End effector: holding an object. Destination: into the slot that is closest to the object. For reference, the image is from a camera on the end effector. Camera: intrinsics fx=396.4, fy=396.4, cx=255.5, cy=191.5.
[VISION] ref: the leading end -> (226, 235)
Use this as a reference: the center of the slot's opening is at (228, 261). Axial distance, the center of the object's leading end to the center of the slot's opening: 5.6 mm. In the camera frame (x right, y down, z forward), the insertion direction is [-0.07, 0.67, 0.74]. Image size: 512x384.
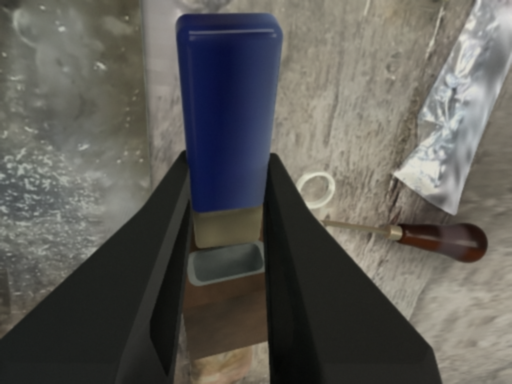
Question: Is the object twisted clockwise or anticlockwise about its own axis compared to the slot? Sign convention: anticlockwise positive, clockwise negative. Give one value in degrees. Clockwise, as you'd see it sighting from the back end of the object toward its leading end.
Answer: -4
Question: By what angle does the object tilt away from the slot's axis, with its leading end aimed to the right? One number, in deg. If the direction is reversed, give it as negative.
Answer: -1
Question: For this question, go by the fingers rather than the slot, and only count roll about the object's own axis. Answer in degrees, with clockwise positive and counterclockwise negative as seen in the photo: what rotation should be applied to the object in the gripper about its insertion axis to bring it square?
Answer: +11°
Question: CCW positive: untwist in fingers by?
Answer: -11°
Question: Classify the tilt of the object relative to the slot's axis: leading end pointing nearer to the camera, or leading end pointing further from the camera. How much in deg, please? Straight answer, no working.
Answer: Nearer, 1 degree
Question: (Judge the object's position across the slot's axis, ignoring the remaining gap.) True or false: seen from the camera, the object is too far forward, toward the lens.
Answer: False
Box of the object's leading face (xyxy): [195, 221, 258, 250]
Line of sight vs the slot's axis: 33 degrees
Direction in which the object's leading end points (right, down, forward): [-0.07, 0.69, 0.72]
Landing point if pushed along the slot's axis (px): (226, 243)
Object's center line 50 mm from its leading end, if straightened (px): (228, 127)
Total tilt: 1 degree
